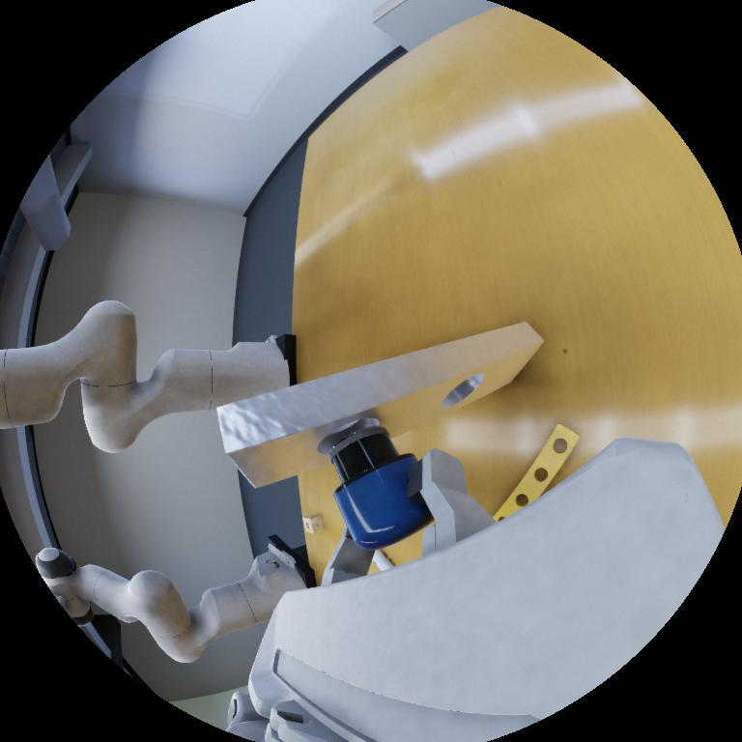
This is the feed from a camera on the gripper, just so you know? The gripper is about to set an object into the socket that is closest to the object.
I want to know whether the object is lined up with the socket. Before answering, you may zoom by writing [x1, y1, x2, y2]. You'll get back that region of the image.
[240, 360, 460, 580]
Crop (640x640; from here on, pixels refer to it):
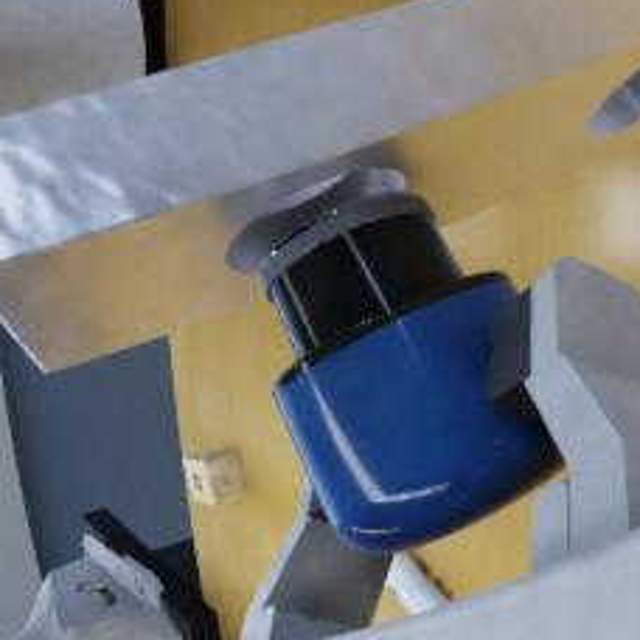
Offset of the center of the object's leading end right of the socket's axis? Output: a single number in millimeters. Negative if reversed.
2.7
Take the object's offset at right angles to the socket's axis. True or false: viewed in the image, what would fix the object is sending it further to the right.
False
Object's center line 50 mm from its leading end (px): x=481, y=503
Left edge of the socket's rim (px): x=229, y=267
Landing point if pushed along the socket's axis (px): x=336, y=226
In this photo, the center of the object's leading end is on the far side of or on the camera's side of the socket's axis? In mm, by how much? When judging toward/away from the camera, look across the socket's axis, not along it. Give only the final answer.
Far side, 4.8 mm
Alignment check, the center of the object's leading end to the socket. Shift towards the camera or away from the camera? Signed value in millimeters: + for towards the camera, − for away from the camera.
4.8
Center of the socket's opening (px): x=317, y=225
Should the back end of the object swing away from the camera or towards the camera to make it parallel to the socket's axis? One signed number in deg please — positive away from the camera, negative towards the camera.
1
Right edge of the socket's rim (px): x=405, y=181
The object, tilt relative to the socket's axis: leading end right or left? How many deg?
Right, 1 degree
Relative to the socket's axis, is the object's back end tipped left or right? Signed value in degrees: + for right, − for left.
-1
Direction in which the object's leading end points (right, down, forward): [-0.44, -0.73, 0.52]
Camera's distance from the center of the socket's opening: 13.0 cm
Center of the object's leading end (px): x=341, y=237
